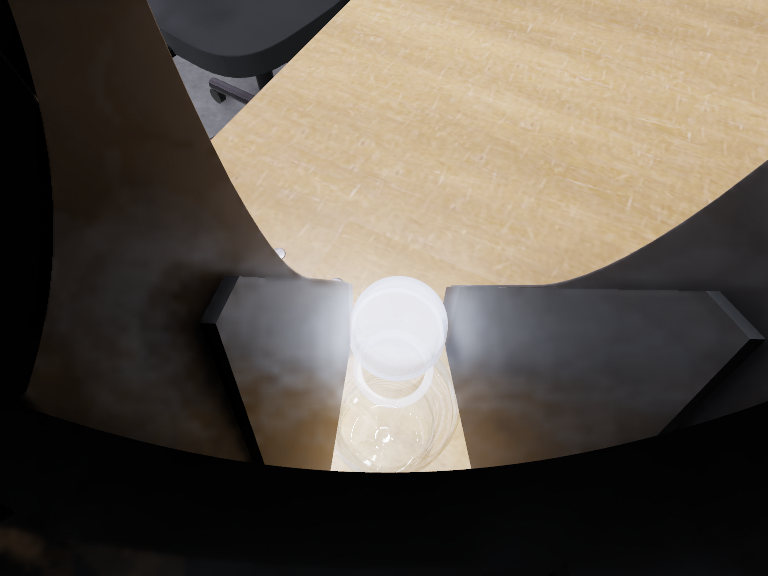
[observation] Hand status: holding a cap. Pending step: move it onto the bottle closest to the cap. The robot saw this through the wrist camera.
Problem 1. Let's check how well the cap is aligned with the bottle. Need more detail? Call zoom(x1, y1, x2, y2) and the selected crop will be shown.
zoom(290, 220, 520, 450)
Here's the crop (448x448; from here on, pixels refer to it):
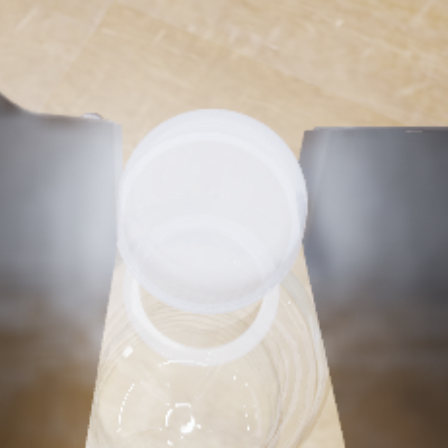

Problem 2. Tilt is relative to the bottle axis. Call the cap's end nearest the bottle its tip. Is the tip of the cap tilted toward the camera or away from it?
away

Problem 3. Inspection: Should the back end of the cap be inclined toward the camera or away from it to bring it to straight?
The back end should be inclined 7° away from the camera.
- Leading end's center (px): [207, 219]
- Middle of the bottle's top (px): [201, 285]
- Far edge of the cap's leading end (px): [220, 133]
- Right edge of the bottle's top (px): [280, 296]
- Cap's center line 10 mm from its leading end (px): [212, 201]
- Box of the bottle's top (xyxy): [122, 212, 280, 365]
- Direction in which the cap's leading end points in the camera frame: [-0.04, 0.35, 0.94]
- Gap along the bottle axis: 3.40 cm
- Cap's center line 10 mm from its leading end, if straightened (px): [211, 192]
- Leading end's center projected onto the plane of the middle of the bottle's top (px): [198, 287]
